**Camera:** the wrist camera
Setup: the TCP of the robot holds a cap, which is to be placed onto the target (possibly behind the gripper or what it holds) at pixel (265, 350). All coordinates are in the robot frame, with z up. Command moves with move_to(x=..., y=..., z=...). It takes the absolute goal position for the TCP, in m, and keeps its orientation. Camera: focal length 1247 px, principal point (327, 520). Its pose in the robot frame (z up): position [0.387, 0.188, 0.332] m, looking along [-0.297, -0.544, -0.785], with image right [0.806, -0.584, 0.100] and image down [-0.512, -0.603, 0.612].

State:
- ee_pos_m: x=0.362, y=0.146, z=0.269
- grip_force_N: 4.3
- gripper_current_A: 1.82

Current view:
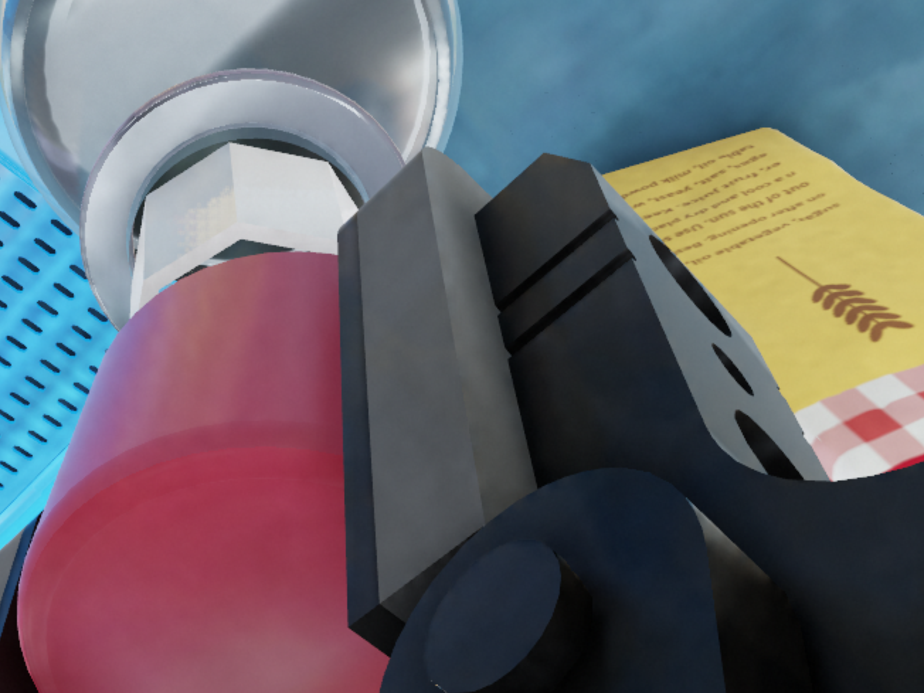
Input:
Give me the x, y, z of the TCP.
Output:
x=0.362, y=0.146, z=0.269

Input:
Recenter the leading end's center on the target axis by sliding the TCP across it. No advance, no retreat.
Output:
move_to(x=0.357, y=0.141, z=0.269)
